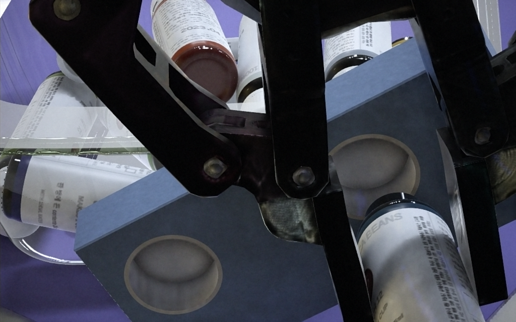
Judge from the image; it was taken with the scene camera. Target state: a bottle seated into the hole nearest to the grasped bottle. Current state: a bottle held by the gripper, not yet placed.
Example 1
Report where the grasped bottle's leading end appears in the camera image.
(395, 219)
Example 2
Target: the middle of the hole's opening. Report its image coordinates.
(369, 177)
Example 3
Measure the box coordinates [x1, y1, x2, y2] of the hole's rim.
[323, 138, 415, 216]
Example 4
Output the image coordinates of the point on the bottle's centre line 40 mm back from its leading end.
(425, 311)
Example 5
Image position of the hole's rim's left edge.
(323, 186)
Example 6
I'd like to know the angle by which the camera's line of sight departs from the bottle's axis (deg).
34°
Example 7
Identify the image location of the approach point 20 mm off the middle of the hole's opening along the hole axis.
(377, 219)
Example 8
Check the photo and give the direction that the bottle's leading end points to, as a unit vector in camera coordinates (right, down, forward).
[-0.09, -0.50, 0.86]
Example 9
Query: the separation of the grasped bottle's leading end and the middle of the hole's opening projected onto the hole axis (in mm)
20.6 mm
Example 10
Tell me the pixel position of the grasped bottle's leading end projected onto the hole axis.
(377, 221)
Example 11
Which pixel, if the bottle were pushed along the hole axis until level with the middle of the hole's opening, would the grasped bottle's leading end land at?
(386, 175)
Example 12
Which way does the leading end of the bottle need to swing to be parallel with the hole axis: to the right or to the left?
right
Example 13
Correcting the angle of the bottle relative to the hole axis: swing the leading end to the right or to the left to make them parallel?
right
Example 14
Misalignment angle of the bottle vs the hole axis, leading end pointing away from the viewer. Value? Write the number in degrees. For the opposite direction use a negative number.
1
